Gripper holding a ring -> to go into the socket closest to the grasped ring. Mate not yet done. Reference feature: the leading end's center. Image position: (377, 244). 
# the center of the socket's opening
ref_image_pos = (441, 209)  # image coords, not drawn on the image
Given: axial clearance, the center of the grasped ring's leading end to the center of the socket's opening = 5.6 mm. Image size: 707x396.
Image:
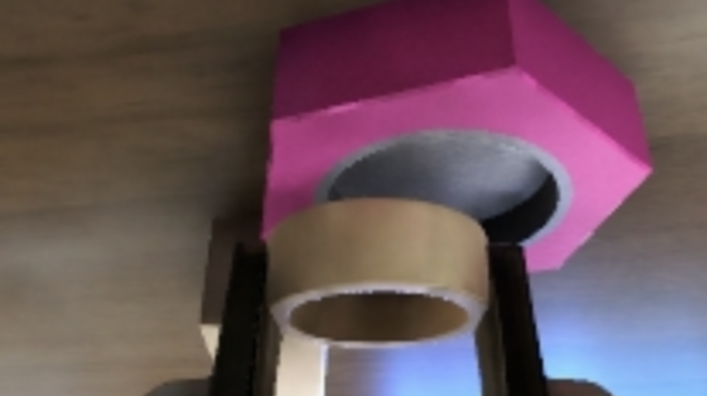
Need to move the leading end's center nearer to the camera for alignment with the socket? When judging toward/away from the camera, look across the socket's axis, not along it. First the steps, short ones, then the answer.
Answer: Leading end at (377, 244), socket at (441, 209)
Gap along the axis ≈ 5.6 mm
Pushed straight in, it lands at (377, 219)
Its miss has a component of 8.0 px further from the camera
Scale that way ≈ 2.75 px/mm
Offset = 8.0 / 2.75 = 2.9 mm
So: yes
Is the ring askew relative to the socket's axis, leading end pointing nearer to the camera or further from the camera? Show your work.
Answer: Leading end at (377, 244)
10 mm back along its center line: (377, 295)
If it were straight, that would be at (377, 293)
The difference has a component of 2.4 px further from the camera
At about 2.29 px/mm, that's 2.4 / 2.29 = 1.0 mm
Its back end leans asin(1.0 / 10) = 6° that way, so its leading end points nearer to the camera
So: nearer
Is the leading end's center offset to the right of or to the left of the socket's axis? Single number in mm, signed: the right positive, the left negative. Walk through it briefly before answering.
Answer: Leading end at (377, 244), socket at (441, 209)
Gap along the axis ≈ 5.6 mm
Pushed straight in, it lands at (377, 219)
Its miss has a component of 64.1 px to the left
Scale that way ≈ 5.27 px/mm
Offset = 64.1 / 5.27 = 12.2 mm
So: -12.2
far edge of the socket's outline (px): (438, 262)
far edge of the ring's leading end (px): (382, 281)
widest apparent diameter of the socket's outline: 233 px
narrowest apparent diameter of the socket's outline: 123 px
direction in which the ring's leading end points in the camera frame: [-0.02, -0.94, 0.35]
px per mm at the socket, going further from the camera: 2.8
